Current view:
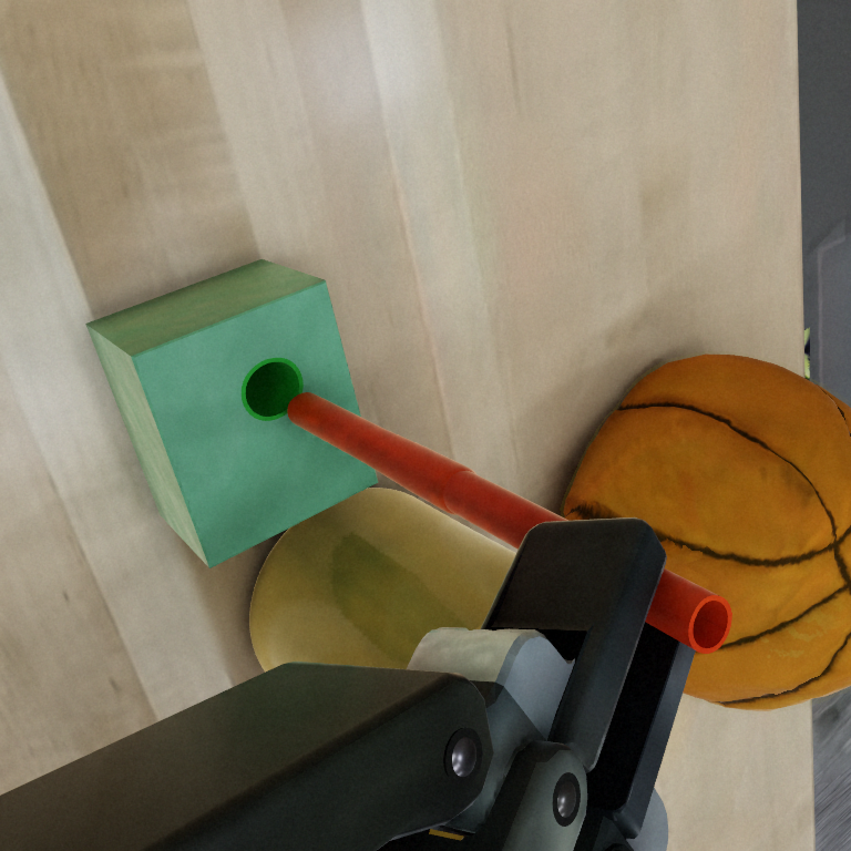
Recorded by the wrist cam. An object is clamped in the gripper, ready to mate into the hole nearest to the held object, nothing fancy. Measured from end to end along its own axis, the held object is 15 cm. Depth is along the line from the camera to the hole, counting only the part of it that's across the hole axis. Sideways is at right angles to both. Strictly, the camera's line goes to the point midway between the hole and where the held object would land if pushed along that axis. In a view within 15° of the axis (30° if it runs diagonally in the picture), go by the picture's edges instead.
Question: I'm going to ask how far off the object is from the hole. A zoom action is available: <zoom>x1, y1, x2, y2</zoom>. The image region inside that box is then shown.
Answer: <zoom>220, 320, 380, 480</zoom>
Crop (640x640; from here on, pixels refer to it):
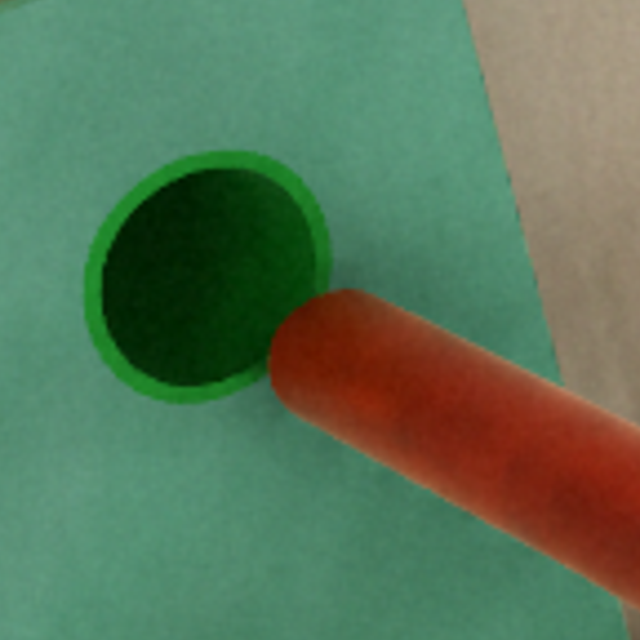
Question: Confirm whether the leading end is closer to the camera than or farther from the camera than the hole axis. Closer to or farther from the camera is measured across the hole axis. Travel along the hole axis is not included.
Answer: farther
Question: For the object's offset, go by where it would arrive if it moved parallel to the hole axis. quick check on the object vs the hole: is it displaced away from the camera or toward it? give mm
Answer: away from the camera, 10 mm
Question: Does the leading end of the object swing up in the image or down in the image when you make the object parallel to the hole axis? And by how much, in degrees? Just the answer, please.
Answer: 1.0 deg up
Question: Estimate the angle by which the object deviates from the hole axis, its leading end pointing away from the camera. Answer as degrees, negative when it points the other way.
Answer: 6.2
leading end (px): (337, 356)
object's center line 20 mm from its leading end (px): (454, 418)
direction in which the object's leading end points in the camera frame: [-0.48, -0.21, 0.85]
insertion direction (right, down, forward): [-0.55, -0.28, 0.79]
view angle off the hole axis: 28.8 deg
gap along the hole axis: 3 mm
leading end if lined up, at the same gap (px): (231, 289)
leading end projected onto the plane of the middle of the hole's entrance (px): (314, 343)
